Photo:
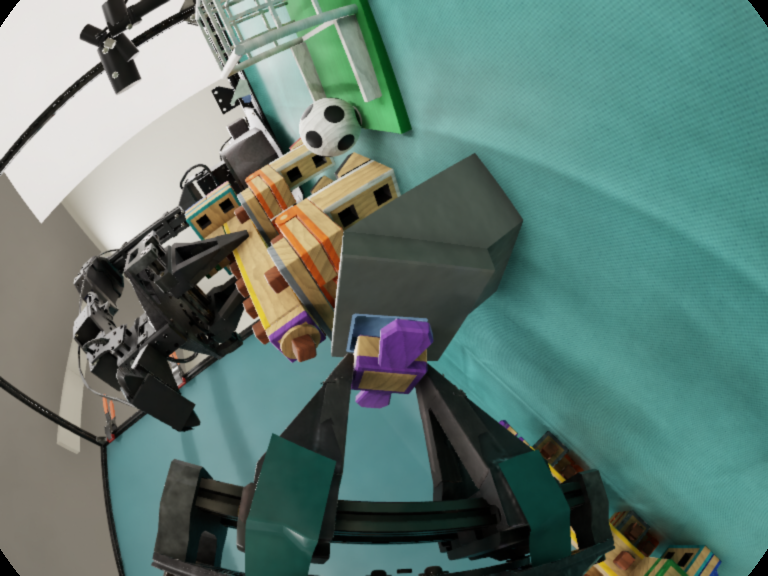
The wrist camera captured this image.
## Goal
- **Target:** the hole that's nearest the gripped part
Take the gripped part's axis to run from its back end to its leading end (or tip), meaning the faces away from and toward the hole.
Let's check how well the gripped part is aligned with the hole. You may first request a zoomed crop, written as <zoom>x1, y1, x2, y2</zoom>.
<zoom>320, 260, 460, 400</zoom>
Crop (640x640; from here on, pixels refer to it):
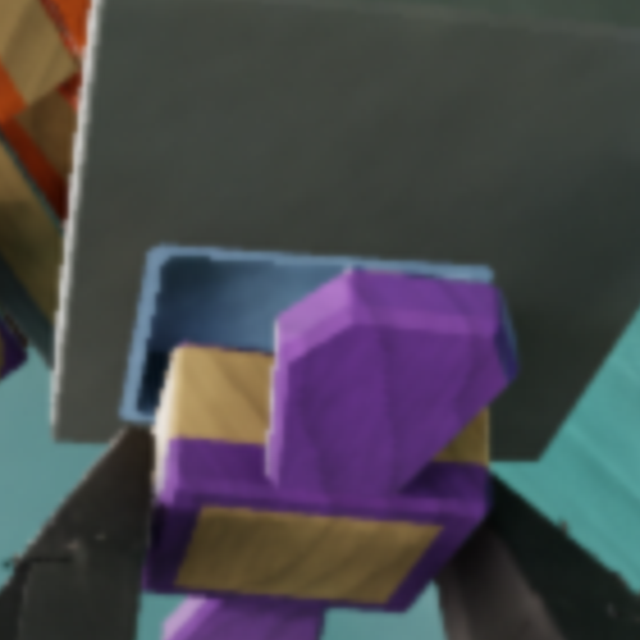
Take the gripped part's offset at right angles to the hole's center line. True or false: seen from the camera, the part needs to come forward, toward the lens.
False
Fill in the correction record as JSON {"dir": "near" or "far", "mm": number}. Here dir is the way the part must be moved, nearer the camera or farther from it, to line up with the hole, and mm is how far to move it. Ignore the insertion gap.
{"dir": "far", "mm": 6}
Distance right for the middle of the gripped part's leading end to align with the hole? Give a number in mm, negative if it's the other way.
0
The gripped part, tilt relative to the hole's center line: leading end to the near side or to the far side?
Near side
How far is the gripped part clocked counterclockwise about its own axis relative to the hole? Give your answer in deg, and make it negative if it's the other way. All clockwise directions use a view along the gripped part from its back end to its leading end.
-0.5
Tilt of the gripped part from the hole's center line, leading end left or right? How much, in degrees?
3.7° right
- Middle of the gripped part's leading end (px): [303, 421]
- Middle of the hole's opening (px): [295, 350]
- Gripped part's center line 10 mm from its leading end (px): [302, 507]
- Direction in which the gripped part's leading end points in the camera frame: [0.02, -0.79, 0.61]
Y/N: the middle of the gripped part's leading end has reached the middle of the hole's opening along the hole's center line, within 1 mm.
No
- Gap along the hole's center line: 13 mm
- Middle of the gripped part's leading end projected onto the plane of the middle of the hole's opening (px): [297, 320]
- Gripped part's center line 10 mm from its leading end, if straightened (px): [308, 505]
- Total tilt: 4.6°
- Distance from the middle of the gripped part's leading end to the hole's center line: 6 mm
